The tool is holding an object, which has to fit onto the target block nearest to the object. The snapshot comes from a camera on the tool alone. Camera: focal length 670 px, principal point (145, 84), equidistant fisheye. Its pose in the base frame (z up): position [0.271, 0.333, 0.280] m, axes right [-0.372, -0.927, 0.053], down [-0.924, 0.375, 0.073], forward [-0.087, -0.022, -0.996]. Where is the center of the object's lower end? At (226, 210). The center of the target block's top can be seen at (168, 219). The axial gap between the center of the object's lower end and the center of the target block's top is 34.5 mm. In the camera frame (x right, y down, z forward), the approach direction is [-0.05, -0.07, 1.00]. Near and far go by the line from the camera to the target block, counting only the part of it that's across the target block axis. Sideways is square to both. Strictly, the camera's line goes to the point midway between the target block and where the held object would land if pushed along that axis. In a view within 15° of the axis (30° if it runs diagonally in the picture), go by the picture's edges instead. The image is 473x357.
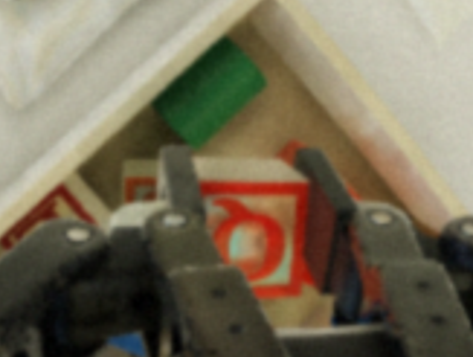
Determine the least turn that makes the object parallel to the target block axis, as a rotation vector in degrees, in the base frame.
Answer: [0, 0, 0]
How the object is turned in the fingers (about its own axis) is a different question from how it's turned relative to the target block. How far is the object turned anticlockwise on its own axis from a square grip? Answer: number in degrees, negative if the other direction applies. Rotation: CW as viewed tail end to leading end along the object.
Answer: 0
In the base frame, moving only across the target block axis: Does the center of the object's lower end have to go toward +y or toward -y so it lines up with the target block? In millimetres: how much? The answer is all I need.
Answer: +y, 17 mm
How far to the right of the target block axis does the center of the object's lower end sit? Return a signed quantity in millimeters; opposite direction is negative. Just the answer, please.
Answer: 17
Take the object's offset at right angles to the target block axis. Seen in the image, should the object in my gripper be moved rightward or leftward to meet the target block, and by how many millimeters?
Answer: Leftward, 17 mm
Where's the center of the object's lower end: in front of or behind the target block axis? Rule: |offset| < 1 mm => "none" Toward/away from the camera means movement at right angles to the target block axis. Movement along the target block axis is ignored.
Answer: In front
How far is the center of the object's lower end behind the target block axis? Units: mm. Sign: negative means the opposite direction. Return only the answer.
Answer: -5
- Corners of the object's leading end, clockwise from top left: (176, 156), (282, 157), (274, 260), (171, 260)
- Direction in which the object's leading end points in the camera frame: [-0.05, -0.07, 1.00]
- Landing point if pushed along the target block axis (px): (209, 183)
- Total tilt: 0 deg
